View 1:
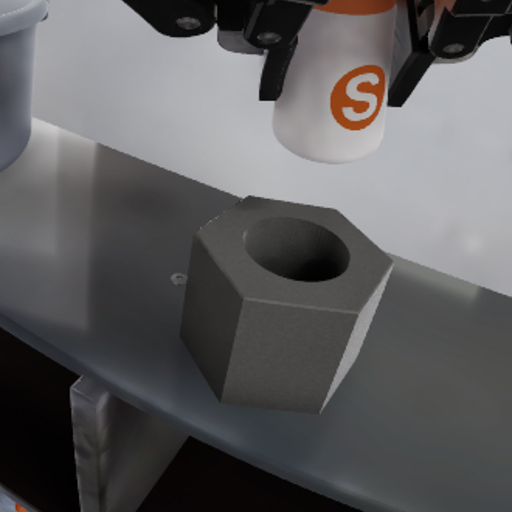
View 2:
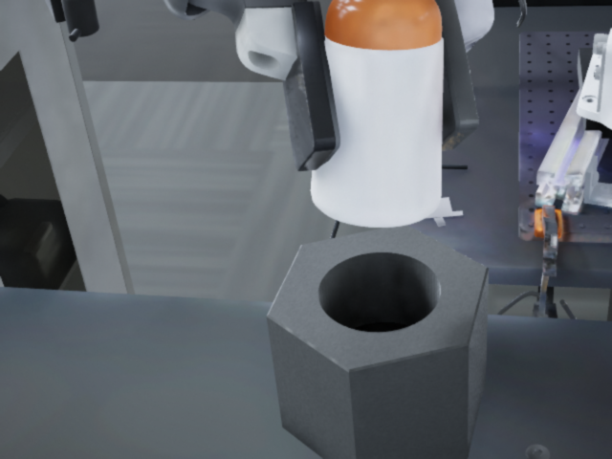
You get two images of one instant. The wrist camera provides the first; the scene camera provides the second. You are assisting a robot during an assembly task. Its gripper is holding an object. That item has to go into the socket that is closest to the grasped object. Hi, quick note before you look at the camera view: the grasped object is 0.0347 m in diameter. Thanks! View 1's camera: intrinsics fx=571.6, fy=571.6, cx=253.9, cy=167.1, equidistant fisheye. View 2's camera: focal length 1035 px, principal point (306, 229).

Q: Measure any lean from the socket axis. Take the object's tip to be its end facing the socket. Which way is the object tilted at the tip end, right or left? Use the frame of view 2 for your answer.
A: Left

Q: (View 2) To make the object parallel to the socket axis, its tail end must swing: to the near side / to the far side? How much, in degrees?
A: near side, 12.0 degrees

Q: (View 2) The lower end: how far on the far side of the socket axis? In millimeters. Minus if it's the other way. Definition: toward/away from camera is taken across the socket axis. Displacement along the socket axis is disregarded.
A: -8.5

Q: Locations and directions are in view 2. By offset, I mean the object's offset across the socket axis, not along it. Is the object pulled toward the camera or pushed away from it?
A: pulled
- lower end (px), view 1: (326, 135)
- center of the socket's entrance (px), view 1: (297, 247)
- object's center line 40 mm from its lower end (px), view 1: (340, 15)
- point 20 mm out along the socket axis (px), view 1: (310, 195)
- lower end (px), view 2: (375, 204)
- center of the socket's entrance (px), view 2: (379, 290)
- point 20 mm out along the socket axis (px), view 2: (376, 236)
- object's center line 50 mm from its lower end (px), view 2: (383, 19)
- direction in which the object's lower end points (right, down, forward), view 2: [-0.01, 0.90, 0.43]
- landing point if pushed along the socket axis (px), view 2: (380, 309)
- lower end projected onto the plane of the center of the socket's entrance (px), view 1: (301, 234)

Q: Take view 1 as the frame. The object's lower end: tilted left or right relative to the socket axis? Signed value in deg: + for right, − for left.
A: 5.9

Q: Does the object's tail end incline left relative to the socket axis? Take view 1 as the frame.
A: yes

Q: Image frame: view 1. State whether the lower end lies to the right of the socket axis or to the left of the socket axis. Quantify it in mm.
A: right, 0.2 mm

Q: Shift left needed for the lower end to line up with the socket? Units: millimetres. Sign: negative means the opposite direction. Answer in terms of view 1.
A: 0.2
